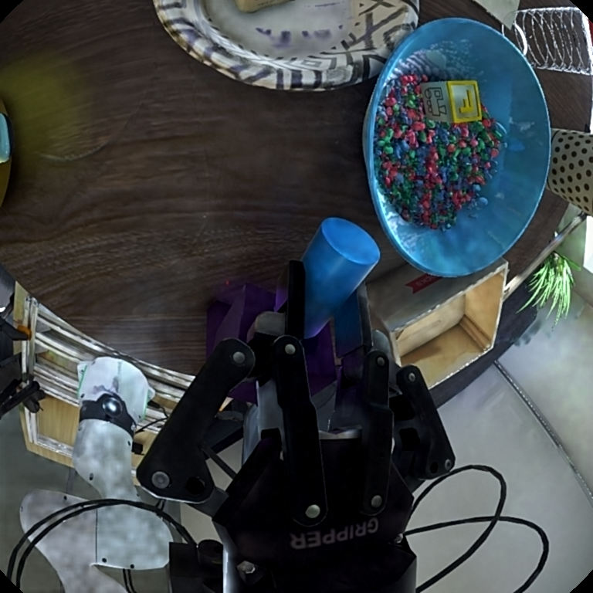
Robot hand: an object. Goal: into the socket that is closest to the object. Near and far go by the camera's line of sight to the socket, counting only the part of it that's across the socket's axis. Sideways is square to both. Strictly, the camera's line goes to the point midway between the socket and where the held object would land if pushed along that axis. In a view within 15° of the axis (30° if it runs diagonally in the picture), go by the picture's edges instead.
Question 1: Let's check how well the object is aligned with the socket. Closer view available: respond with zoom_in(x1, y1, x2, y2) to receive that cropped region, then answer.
zoom_in(210, 210, 420, 420)
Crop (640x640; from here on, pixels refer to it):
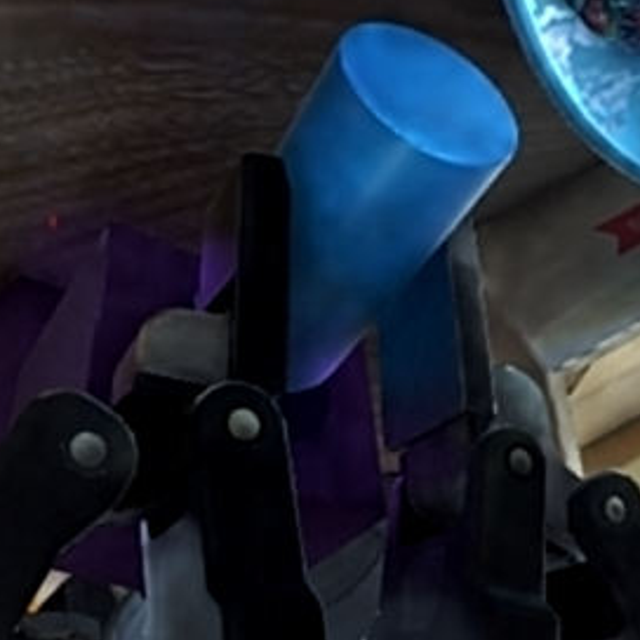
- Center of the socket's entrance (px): x=259, y=368
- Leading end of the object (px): x=268, y=325
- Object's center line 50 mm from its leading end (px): x=399, y=135
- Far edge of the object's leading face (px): x=305, y=285
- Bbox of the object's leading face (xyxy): [193, 263, 338, 393]
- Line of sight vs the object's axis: 42°
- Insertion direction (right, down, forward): [-0.52, 0.62, 0.59]
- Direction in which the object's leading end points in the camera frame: [-0.38, 0.60, 0.70]
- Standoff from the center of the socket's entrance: 4.6 mm
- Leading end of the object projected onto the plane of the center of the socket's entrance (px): x=255, y=339

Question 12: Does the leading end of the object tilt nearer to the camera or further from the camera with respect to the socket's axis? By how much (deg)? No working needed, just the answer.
Further, 9°

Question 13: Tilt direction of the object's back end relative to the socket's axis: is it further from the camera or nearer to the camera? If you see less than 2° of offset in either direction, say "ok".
Nearer

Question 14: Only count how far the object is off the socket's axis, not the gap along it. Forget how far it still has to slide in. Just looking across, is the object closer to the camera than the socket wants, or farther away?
farther away

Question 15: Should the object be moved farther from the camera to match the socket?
No

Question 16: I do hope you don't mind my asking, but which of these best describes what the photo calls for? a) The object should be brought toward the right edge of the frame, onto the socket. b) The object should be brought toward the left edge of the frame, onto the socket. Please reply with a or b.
a

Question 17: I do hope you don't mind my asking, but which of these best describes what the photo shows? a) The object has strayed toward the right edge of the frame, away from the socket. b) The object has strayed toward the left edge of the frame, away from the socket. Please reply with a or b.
b
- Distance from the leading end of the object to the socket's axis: 6.6 mm
